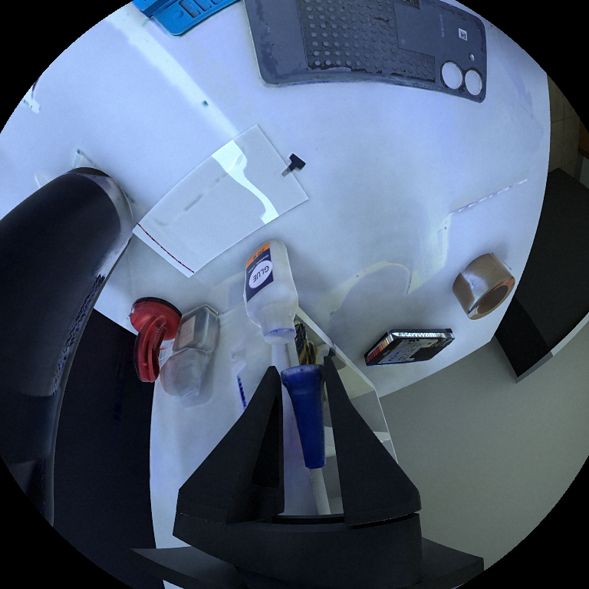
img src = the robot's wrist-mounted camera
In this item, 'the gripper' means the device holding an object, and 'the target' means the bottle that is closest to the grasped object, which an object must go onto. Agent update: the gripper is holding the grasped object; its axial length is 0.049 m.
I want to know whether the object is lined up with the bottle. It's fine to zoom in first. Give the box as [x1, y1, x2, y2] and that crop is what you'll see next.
[160, 270, 380, 490]
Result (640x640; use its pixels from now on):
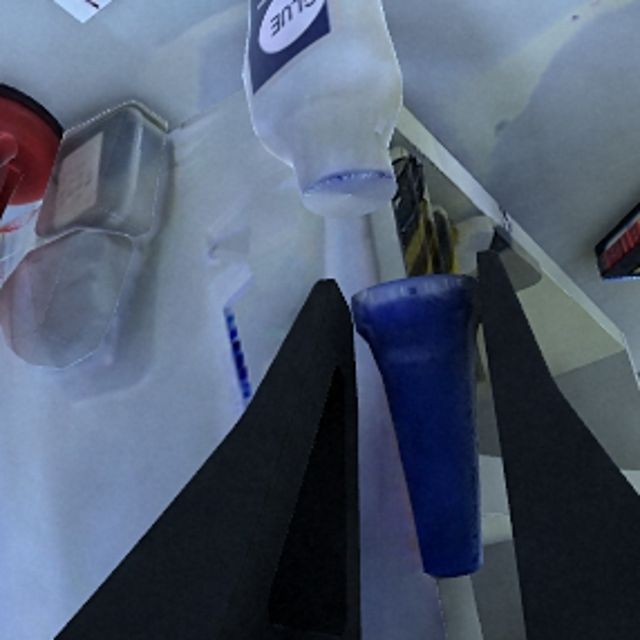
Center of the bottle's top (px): (349, 195)
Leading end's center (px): (415, 292)
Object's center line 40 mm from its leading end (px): (449, 518)
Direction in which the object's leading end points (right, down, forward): [-0.13, -0.83, 0.55]
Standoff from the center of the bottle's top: 20.2 mm
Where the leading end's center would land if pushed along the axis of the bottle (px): (396, 196)

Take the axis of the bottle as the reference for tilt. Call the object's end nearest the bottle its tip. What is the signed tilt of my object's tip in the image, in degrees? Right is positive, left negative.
2.0°

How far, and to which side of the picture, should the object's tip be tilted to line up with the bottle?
2.0° to the left

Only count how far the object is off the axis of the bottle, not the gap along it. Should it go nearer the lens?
Yes

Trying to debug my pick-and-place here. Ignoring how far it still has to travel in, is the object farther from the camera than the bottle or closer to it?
Farther

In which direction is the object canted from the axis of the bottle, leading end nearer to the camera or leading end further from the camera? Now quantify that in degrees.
Nearer, 9.3°

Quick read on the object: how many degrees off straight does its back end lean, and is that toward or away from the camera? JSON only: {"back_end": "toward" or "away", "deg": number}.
{"back_end": "away", "deg": 9.3}
